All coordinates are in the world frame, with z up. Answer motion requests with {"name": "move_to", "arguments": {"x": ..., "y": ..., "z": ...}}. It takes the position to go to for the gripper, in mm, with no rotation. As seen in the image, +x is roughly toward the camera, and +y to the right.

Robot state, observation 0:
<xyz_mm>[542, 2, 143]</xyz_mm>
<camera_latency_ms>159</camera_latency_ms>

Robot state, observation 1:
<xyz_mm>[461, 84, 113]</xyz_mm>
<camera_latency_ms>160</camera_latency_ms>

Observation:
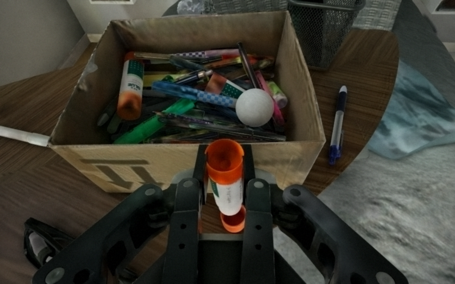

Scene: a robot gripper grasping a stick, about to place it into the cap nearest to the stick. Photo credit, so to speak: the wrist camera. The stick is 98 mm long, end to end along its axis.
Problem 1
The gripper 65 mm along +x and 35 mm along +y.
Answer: {"name": "move_to", "arguments": {"x": 526, "y": 119, "z": 113}}

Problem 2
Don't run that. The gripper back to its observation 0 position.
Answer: {"name": "move_to", "arguments": {"x": 542, "y": 2, "z": 143}}
